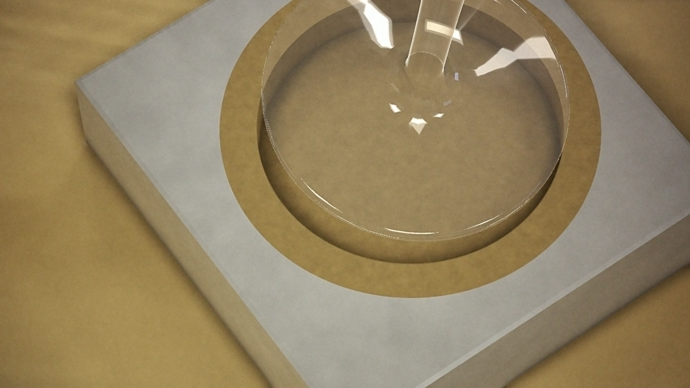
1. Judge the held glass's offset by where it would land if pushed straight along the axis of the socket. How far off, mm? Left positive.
-1.3 mm

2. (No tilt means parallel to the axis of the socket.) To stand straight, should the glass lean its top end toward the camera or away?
away

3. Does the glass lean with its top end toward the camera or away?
toward

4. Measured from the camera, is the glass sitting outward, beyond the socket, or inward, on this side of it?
Outward

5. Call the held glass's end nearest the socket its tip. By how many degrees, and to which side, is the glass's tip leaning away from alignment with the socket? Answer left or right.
6 degrees, left

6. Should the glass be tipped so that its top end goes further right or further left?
left
